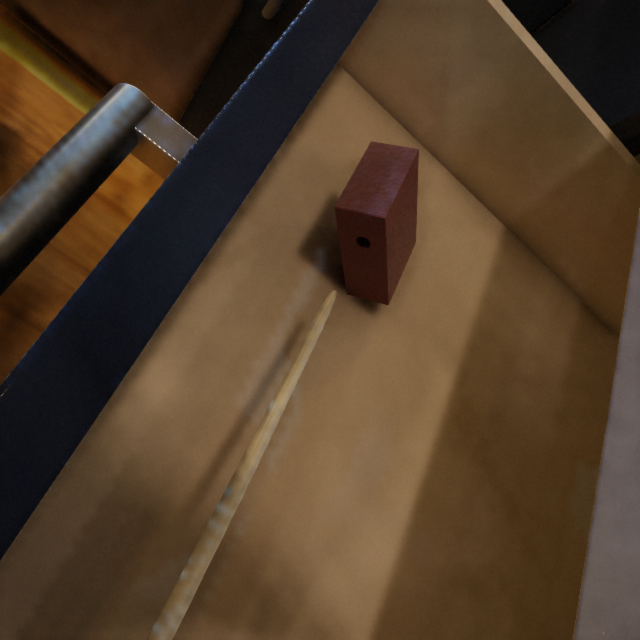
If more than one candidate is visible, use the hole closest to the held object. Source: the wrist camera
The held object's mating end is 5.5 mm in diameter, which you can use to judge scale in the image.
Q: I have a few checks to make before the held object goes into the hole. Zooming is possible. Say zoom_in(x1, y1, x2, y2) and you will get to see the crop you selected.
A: zoom_in(270, 230, 390, 350)
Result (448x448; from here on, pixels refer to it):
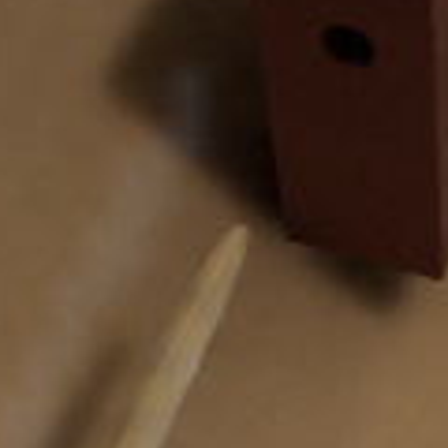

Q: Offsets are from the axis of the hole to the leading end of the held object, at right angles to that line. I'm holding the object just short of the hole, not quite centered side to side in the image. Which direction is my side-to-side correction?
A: Rightward.

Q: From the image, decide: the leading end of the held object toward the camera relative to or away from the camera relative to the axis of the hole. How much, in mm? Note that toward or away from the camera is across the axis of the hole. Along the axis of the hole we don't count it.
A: away, 3.8 mm

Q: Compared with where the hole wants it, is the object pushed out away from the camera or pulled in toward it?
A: Pushed out

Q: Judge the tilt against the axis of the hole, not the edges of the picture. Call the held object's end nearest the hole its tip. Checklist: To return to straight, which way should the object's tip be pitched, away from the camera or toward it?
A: The tip should be pitched 16° toward the camera.
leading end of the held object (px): (241, 229)
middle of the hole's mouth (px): (348, 45)
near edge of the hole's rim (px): (356, 29)
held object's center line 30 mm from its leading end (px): (167, 375)
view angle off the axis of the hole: 52 degrees
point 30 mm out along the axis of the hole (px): (267, 207)
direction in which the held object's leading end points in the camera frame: [0.32, -0.63, 0.70]
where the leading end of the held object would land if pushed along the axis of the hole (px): (329, 55)
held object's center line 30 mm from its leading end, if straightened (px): (150, 409)
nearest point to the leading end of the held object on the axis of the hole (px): (260, 221)
